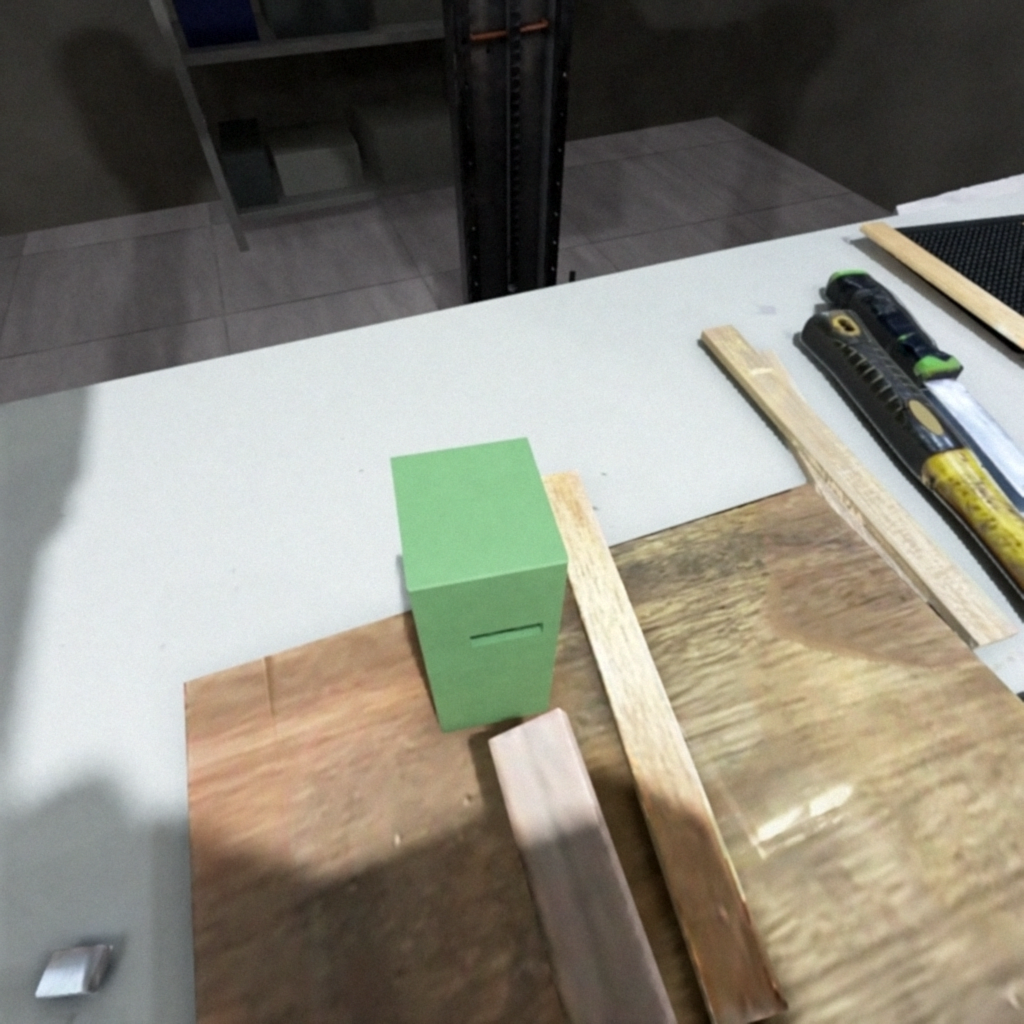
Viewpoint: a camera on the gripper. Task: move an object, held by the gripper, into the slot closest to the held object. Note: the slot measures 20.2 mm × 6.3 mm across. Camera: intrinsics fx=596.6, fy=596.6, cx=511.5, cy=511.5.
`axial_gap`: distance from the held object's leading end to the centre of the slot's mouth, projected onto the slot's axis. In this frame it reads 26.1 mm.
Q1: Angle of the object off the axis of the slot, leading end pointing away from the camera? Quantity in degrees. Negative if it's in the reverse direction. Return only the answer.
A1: -2

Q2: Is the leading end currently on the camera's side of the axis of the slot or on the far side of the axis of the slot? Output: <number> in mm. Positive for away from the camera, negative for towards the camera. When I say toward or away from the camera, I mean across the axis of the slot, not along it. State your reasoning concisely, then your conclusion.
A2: Leading end at (526, 725), slot at (507, 634)
Gap along the axis ≈ 26.1 mm
Pushed straight in, it lands at (504, 630)
Its miss has a component of 5.2 px towards the camera
Scale that way ≈ 1.72 px/mm
Offset = 5.2 / 1.72 = 3.0 mm
Answer: -3.0

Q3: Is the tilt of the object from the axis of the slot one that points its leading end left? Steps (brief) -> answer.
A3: Leading end at (526, 725)
50 mm back along its center line: (605, 977)
If it were straight, that would be at (588, 983)
The difference has a component of 18.7 px right
At about 5.26 px/mm, that's 18.7 / 5.26 = 3.6 mm
Its back end leans asin(3.6 / 50) = 4° that way, so its leading end points left
Answer: yes

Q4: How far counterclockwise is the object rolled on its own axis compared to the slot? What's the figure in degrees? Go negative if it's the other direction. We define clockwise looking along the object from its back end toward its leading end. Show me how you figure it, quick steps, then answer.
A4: Across its leading end, its midline runs from (491, 741) to (562, 709)
Matched to the slot, that would run from (487, 737) to (564, 714)
So it's rolled about 25° counterclockwise
Answer: +25
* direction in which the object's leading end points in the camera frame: [-0.29, -0.76, 0.59]
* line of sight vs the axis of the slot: 63 degrees
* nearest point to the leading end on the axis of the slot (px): (529, 729)
